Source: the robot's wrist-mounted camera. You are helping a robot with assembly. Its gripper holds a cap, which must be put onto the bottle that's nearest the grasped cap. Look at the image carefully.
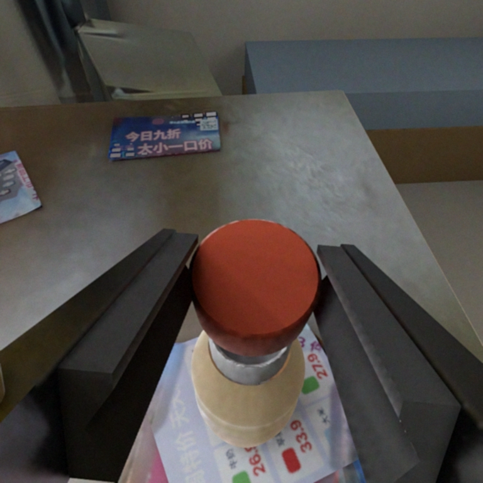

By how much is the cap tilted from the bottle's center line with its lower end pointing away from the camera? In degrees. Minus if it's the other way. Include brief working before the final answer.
If it were straight, the cap would be seen about 30° from end-on
It's seen about 22° from end-on
Its back end leans 30 - 22 = 8° closer to the camera, so its lower end points farther from the camera
Answer: 8
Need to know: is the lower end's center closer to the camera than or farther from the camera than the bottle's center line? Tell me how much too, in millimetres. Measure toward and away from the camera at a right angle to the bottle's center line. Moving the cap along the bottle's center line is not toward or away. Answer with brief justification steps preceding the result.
Lower end at (252, 296), bottle at (250, 325)
Gap along the axis ≈ 27.7 mm
Pushed straight on, it lands at (250, 330)
Its miss has a component of 4.8 px closer to the camera
Scale that way ≈ 2.28 px/mm
Offset = 4.8 / 2.28 = 2.1 mm
Answer: 2.1 mm closer
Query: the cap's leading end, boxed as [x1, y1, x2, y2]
[194, 247, 310, 356]
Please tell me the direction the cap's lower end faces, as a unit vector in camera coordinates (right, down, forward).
[-0.01, 0.52, 0.85]
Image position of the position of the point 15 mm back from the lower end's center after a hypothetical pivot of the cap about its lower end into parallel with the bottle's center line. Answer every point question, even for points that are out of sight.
(254, 272)
